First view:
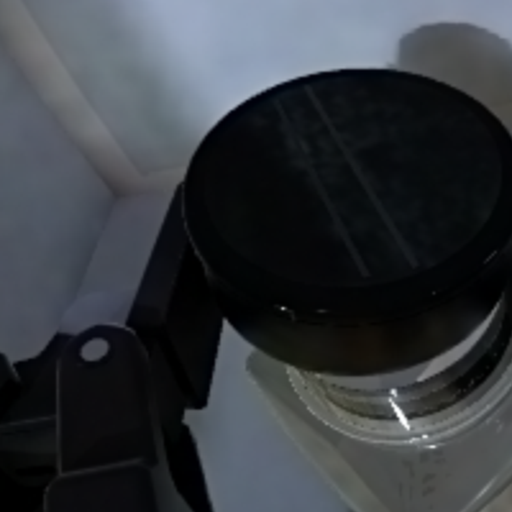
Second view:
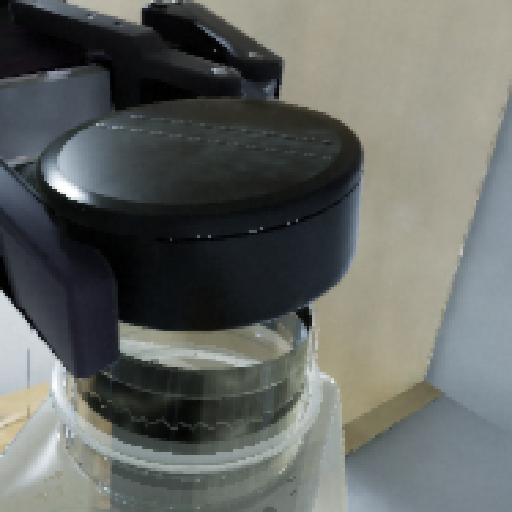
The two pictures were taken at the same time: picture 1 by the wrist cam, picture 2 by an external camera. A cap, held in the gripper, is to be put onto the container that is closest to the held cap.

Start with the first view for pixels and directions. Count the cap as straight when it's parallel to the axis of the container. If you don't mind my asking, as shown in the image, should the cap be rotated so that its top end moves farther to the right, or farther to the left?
Its top end should move 14° farther to the left.
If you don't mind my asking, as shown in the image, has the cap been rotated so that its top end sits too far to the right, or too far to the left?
Its top end sits 14° too far to the right.
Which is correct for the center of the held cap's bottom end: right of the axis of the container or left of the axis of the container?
Left
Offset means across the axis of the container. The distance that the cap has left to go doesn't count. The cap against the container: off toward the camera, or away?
away
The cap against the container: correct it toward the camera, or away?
toward the camera
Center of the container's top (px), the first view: (385, 282)
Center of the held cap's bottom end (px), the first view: (358, 241)
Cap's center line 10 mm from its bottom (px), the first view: (355, 203)
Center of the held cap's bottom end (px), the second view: (212, 239)
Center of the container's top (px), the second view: (199, 302)
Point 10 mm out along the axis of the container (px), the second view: (203, 256)
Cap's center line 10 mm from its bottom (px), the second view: (208, 191)
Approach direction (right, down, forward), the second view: [-0.14, 0.91, 0.38]
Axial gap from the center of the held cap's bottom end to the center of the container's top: 13.6 mm
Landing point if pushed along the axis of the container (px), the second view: (206, 301)
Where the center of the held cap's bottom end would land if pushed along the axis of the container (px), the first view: (378, 280)
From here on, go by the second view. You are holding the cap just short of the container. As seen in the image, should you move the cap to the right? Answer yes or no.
No
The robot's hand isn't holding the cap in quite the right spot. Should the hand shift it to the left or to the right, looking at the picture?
It should shift it to the left.
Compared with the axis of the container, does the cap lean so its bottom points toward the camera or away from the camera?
Away
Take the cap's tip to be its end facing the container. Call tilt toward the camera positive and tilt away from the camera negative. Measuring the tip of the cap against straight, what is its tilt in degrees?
-10°
